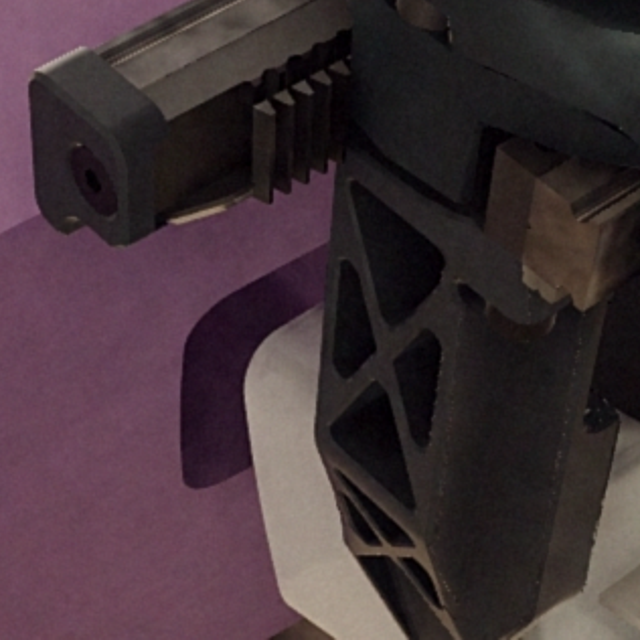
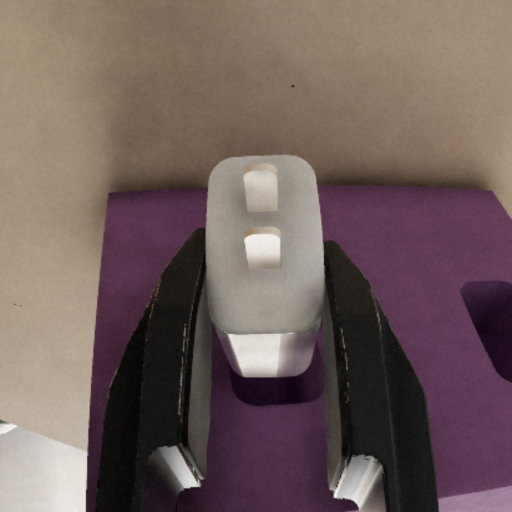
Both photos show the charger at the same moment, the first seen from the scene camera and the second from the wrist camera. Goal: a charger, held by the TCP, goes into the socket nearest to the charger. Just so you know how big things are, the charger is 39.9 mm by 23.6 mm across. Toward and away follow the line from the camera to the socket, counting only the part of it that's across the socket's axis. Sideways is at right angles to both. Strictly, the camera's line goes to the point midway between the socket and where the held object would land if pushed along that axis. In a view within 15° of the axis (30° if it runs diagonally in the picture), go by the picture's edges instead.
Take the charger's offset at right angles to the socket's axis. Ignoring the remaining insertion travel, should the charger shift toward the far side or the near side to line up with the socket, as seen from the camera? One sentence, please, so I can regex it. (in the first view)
It should shift toward the near side.
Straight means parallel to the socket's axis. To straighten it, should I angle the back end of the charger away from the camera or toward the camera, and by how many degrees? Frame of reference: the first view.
Away from the camera, 20 degrees
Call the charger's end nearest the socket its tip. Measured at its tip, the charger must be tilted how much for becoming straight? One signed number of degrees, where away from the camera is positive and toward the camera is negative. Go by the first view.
-20°
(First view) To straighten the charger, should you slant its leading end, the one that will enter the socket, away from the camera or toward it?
toward
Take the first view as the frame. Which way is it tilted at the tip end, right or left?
left
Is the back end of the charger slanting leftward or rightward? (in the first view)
It slants rightward.
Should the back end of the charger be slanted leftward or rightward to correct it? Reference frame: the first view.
It should be slanted leftward.
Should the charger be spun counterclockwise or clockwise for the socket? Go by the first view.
Counterclockwise
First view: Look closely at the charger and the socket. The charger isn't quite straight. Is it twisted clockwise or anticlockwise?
clockwise
